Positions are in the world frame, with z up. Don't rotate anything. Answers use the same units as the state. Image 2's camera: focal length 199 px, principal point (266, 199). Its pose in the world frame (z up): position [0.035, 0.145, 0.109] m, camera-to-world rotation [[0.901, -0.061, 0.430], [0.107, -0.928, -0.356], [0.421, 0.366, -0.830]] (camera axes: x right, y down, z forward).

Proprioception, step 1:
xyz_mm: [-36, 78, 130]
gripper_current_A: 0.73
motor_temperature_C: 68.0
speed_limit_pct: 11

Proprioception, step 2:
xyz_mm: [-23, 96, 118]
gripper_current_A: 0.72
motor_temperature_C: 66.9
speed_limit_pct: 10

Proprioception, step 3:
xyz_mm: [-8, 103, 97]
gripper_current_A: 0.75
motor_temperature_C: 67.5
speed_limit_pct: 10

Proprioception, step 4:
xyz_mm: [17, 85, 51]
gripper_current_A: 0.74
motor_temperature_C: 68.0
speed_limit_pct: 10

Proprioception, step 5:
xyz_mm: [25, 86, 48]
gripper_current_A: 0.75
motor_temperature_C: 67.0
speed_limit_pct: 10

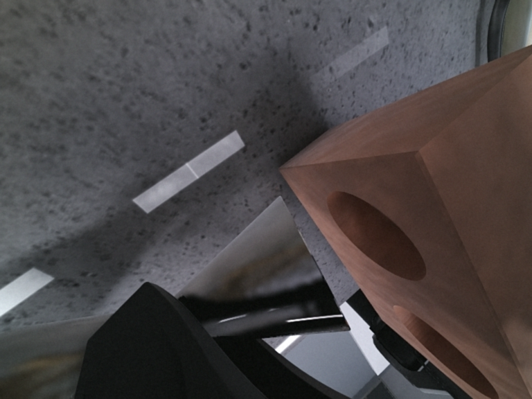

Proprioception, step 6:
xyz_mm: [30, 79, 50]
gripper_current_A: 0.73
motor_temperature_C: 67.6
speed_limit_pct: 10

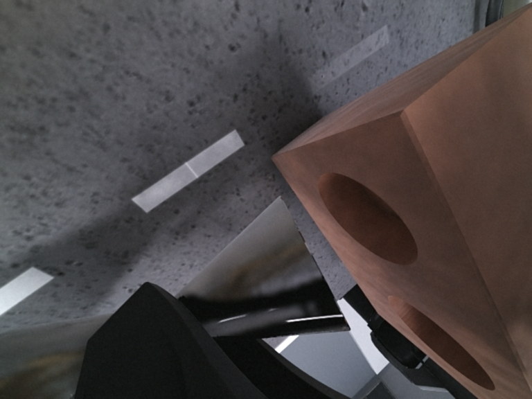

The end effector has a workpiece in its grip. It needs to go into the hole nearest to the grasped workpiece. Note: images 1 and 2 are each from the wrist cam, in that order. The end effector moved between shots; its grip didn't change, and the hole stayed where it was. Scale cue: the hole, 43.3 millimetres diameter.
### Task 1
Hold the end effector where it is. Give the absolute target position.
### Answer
[30, 79, 50]
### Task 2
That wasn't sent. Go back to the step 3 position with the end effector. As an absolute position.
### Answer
[-8, 103, 97]
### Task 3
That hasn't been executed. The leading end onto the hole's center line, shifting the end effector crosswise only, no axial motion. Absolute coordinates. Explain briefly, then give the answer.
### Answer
Now at [30, 79, 50]
Move by [7, -9, -7]
x: 30 + 7 = 37
y: 79 - 9 = 70
z: 50 - 7 = 43
So: [37, 70, 43]
